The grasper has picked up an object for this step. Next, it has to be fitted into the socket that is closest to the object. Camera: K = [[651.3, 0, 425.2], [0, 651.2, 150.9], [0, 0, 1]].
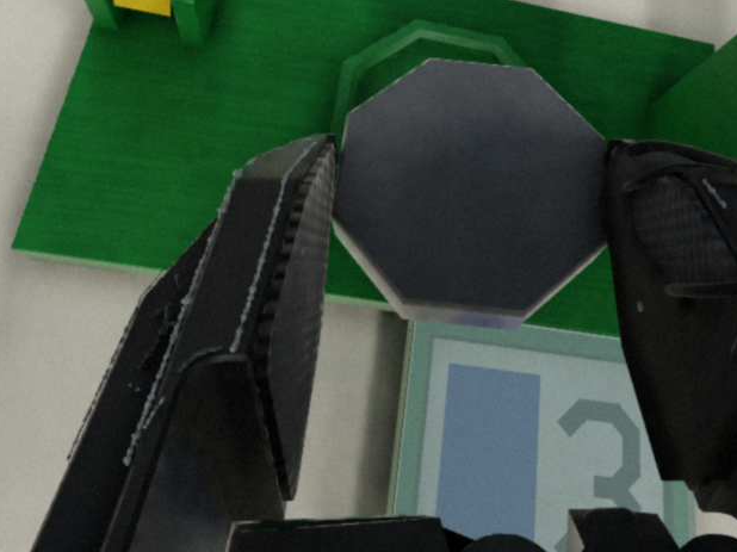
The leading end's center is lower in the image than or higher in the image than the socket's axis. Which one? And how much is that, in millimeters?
Lower, 27.2 mm
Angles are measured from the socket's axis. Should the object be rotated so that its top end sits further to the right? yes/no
yes
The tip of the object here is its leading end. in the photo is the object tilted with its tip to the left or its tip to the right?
right
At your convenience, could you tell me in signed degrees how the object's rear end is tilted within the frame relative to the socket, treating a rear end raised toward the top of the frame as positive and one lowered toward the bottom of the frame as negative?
+4°
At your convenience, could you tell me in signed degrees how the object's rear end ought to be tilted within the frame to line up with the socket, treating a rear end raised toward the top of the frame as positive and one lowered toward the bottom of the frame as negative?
-4°
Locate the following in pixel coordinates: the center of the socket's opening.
(449, 125)
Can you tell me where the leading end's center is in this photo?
(466, 200)
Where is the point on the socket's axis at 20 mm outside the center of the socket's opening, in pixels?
(472, 86)
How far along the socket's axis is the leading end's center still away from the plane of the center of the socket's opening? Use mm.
28.2 mm
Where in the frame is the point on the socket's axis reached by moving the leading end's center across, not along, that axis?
(483, 67)
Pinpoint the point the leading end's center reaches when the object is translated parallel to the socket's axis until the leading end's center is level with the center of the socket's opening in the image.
(432, 238)
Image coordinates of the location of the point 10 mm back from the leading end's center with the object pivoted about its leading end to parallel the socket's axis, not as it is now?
(482, 183)
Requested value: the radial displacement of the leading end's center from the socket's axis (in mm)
27.5 mm
